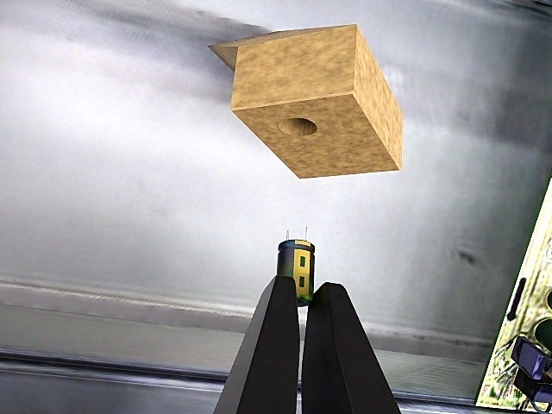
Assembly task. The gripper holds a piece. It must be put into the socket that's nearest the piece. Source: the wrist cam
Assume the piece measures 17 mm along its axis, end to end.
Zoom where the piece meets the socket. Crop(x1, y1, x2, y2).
crop(150, 60, 490, 400)
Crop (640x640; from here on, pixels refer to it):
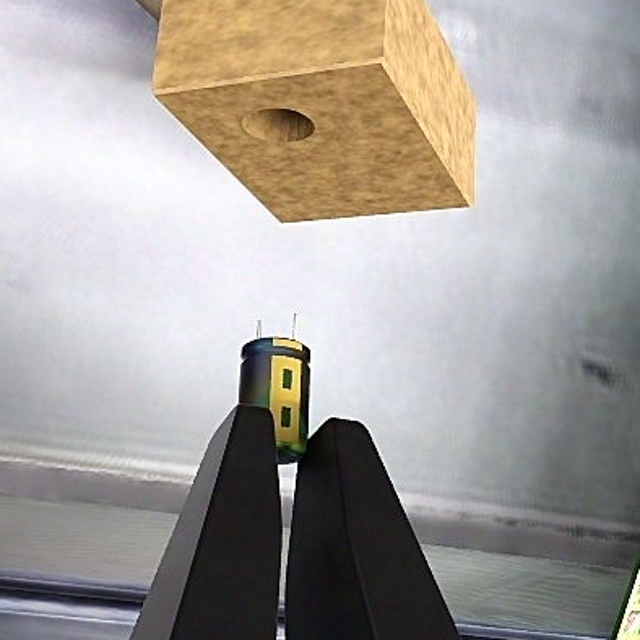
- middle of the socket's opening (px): (278, 125)
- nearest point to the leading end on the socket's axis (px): (260, 335)
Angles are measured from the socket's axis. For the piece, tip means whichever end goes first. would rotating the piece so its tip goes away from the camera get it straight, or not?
no
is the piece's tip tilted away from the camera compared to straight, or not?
yes
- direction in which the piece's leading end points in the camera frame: [0.06, -0.90, 0.43]
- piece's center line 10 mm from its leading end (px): (274, 395)
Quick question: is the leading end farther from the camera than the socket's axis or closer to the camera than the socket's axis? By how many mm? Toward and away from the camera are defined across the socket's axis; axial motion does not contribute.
closer, 8.4 mm
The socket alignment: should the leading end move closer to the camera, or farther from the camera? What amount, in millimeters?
farther, 8.4 mm
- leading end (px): (277, 317)
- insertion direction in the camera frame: [0.09, -0.94, 0.33]
